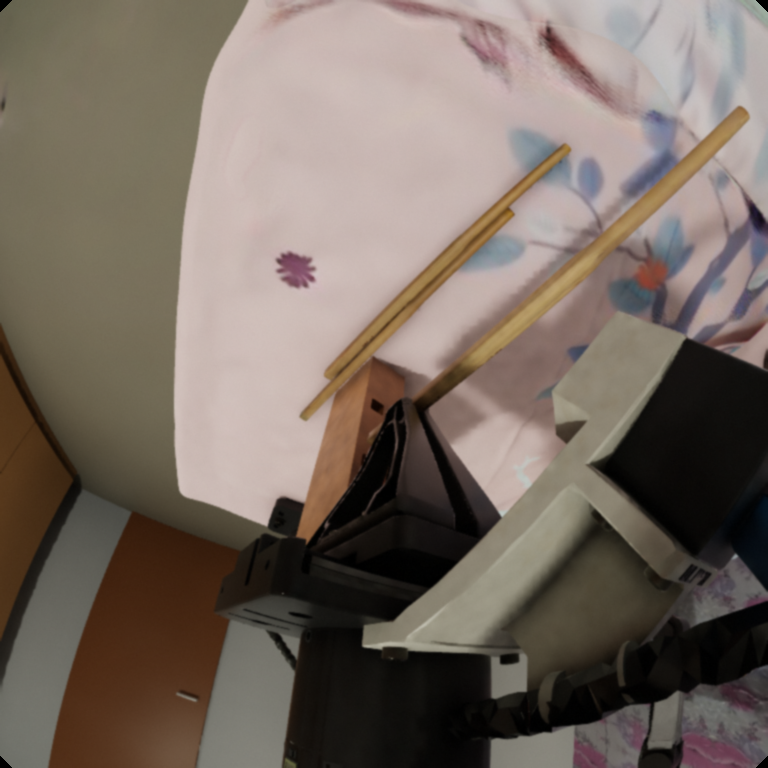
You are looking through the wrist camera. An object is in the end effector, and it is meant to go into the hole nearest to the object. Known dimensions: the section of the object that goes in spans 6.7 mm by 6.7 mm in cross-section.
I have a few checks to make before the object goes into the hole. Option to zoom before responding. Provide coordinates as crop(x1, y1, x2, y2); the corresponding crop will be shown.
crop(310, 390, 410, 490)
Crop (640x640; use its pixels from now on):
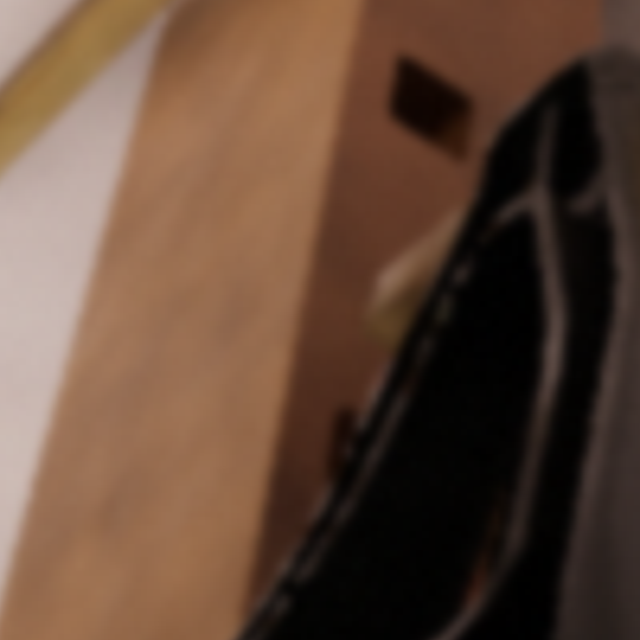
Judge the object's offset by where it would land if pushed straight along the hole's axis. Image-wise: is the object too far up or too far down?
Too far up
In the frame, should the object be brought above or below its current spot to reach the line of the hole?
Below
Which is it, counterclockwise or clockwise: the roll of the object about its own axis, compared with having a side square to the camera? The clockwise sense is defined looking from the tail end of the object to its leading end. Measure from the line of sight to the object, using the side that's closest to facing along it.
Counterclockwise
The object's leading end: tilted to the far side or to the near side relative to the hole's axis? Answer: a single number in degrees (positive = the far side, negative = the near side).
7
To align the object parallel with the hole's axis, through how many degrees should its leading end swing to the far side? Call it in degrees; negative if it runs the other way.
-7
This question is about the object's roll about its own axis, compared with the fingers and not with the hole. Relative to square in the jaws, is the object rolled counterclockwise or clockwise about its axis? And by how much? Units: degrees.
10 degrees clockwise
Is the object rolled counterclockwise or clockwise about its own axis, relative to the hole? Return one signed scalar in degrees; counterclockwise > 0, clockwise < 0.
-7
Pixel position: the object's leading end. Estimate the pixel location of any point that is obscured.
(400, 326)
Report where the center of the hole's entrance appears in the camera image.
(376, 471)
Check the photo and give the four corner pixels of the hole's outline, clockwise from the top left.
(338, 401), (427, 453), (415, 541), (323, 489)
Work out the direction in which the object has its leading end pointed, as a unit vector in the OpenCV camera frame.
[-0.56, 0.54, 0.62]
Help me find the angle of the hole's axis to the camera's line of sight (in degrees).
48
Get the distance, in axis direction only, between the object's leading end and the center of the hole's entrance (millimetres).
11
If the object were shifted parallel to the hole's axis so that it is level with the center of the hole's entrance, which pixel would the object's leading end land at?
(316, 391)
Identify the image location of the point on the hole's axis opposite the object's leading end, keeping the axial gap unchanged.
(463, 408)
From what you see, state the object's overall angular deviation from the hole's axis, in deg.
7
